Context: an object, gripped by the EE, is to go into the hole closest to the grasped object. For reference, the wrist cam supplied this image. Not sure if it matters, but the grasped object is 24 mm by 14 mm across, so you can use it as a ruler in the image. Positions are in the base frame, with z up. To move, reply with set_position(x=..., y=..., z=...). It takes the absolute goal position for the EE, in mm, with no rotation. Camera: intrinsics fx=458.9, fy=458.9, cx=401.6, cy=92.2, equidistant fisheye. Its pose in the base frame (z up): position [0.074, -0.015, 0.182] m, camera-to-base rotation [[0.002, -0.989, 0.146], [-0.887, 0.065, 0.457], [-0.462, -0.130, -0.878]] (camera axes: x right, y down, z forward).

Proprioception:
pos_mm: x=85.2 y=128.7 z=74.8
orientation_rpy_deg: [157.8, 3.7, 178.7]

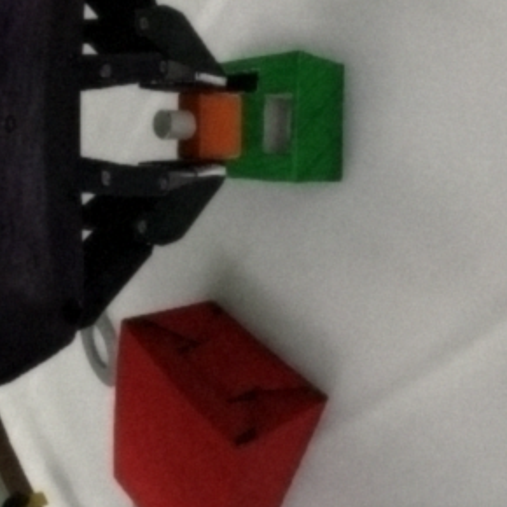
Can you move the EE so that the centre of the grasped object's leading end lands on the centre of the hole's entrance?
set_position(x=88.2, y=128.8, z=48.6)
